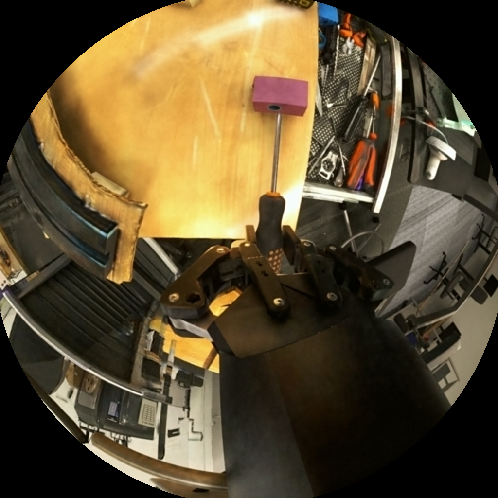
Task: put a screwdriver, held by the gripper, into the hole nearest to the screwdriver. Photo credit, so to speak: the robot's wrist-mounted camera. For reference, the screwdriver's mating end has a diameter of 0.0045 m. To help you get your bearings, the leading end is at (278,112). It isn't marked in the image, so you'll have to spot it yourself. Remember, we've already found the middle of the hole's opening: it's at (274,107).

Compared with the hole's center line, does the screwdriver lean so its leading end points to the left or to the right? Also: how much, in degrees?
1 degree left
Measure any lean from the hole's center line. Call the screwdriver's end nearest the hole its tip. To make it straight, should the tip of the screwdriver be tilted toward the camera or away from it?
The tip should be tilted 7° away from the camera.
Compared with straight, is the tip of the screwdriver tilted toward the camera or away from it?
The tip is tilted 7° toward the camera.
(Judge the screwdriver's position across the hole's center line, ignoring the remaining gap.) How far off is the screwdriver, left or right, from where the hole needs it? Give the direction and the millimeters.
4.0 mm right
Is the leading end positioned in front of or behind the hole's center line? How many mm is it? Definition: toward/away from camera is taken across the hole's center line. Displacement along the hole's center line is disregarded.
3.3 mm in front
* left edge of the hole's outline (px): (268,107)
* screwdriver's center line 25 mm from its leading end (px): (277,140)
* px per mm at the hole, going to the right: 1.2
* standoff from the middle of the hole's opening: 6.2 mm
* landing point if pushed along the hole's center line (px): (279,106)
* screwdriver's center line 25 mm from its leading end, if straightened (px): (276,139)
